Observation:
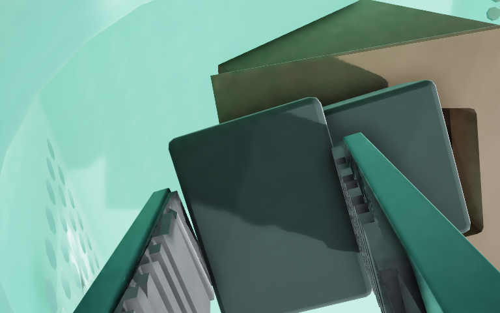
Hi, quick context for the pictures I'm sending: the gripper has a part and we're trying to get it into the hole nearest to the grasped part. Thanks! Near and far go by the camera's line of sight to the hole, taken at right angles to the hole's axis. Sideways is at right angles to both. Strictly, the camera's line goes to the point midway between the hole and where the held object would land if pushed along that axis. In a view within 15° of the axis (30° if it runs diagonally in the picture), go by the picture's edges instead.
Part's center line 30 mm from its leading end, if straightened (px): (326, 206)
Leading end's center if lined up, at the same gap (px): (374, 190)
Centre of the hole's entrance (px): (372, 186)
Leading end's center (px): (319, 173)

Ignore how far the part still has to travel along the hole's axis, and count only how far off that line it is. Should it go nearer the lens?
No
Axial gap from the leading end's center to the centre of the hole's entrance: 4.6 mm
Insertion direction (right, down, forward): [0.10, -0.22, 0.97]

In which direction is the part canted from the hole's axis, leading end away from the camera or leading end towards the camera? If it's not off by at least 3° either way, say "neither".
Away

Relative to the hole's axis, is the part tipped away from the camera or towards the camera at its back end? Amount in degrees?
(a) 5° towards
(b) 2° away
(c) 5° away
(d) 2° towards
a
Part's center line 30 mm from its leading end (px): (327, 195)
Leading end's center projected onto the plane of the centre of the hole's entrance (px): (318, 169)

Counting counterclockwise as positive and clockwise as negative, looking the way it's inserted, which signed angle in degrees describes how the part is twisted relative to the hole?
8°

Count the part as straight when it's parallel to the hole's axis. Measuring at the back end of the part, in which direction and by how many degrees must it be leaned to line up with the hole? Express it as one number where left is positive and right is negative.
+2°

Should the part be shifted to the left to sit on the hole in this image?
No
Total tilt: 5°
